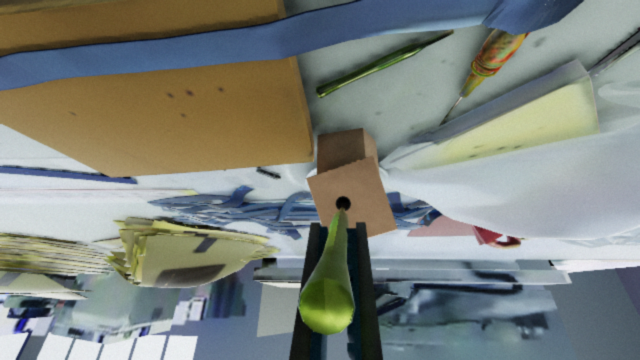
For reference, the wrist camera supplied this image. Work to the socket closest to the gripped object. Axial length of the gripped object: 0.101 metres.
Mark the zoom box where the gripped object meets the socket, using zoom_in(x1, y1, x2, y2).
zoom_in(310, 160, 410, 260)
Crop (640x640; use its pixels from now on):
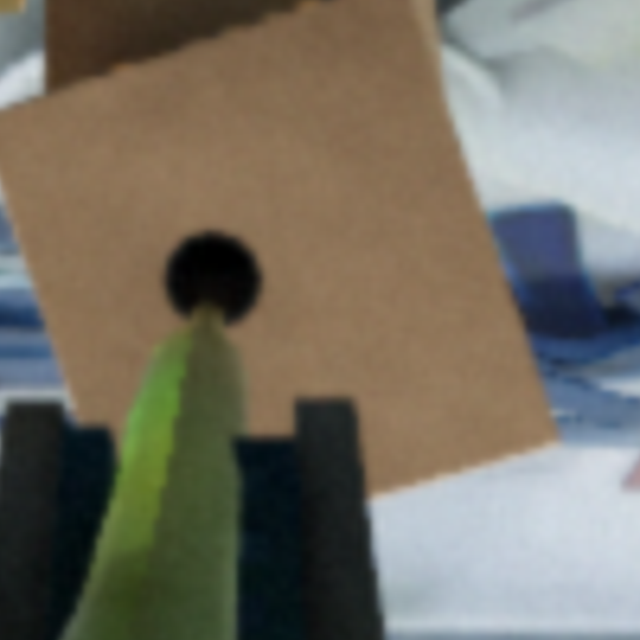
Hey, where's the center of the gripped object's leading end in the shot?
[206, 320]
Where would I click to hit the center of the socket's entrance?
[212, 280]
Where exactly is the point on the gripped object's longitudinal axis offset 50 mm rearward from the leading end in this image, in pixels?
[182, 461]
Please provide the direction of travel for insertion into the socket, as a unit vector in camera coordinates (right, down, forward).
[0.11, -0.04, 0.99]
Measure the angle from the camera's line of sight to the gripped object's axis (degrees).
10.2 degrees
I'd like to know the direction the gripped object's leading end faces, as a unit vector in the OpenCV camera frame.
[0.13, -0.05, 0.99]
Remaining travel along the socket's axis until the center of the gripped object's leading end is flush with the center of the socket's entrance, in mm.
Can't tell exactly from nearly end-on: about 19 to 37 mm. A look from the side would settle it.
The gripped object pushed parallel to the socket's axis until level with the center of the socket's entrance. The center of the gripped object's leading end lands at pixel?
[210, 281]
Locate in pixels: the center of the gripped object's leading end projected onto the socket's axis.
[208, 318]
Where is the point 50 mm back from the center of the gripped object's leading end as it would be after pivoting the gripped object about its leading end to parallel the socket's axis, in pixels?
[190, 457]
